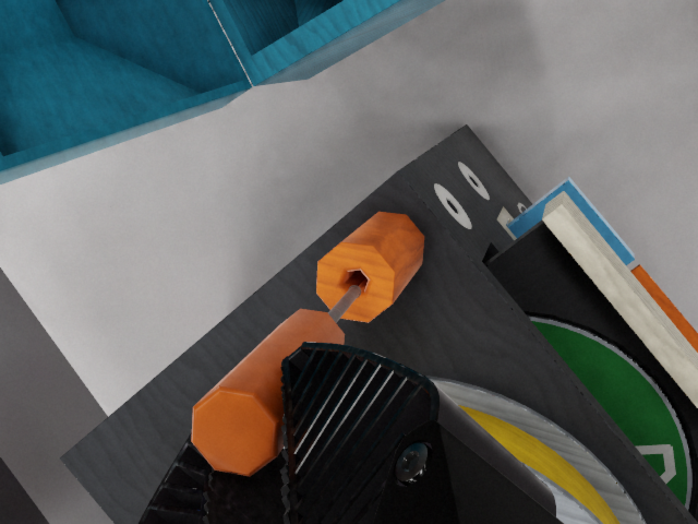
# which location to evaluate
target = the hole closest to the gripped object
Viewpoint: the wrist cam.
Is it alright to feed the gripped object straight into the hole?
Not yet. Swing the gripped object's tail end 4° left and 3° down in the image, pivoting on its leading end. Move the gripped object 2.2 mm left. Then guide it straight in.
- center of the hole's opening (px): [354, 282]
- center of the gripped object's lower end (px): [355, 290]
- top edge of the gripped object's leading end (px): [356, 283]
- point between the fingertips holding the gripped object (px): [300, 427]
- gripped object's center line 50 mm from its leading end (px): [309, 344]
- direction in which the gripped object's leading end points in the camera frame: [0.20, -0.19, 0.96]
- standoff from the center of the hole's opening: 6.9 mm
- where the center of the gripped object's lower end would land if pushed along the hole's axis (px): [362, 283]
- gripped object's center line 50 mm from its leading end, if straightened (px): [294, 356]
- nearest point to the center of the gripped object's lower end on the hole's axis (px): [347, 289]
